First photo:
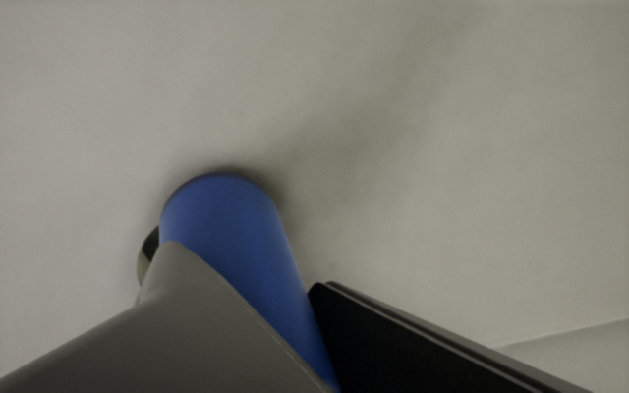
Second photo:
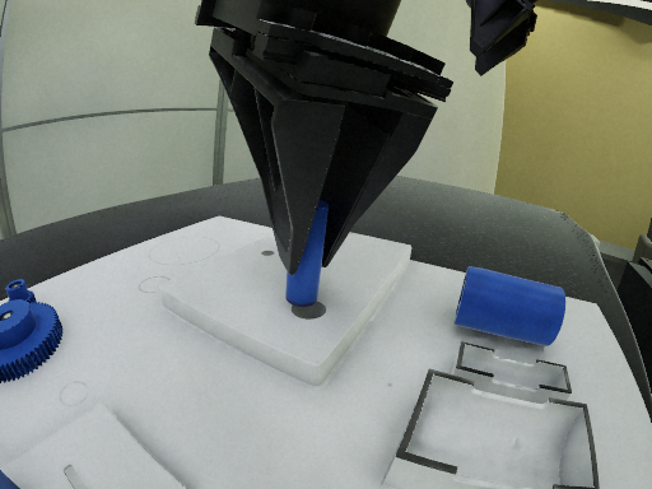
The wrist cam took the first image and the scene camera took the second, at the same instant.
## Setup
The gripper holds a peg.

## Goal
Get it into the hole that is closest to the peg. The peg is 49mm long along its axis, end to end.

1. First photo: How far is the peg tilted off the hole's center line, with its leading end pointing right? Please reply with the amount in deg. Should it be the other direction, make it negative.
1
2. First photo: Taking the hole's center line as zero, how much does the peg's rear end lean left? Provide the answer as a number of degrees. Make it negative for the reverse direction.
1
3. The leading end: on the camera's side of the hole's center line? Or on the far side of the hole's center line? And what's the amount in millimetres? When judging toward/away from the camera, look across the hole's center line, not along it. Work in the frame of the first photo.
Camera's side, 6.4 mm
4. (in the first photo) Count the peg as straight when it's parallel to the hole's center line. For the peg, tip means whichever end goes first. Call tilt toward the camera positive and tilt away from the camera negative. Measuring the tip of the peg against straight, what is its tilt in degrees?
+5°
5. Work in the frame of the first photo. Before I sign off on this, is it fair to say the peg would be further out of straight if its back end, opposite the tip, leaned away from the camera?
Yes
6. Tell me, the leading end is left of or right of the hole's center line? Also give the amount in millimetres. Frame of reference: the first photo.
Right, 3.8 mm
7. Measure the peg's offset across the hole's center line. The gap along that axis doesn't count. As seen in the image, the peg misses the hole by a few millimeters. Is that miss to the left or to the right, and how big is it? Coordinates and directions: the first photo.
To the right, 3.8 mm
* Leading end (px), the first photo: (219, 225)
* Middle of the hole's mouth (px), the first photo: (198, 267)
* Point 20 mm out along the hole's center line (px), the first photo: (208, 338)
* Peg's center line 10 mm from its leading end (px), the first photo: (225, 260)
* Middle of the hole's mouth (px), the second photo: (308, 308)
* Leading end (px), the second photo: (301, 298)
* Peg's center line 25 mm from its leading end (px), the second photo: (305, 253)
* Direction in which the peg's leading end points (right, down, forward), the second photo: [-0.10, 0.90, 0.42]
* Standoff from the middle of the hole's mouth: 2.0 mm
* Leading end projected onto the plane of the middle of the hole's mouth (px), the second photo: (301, 301)
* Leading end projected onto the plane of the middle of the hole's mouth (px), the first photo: (218, 220)
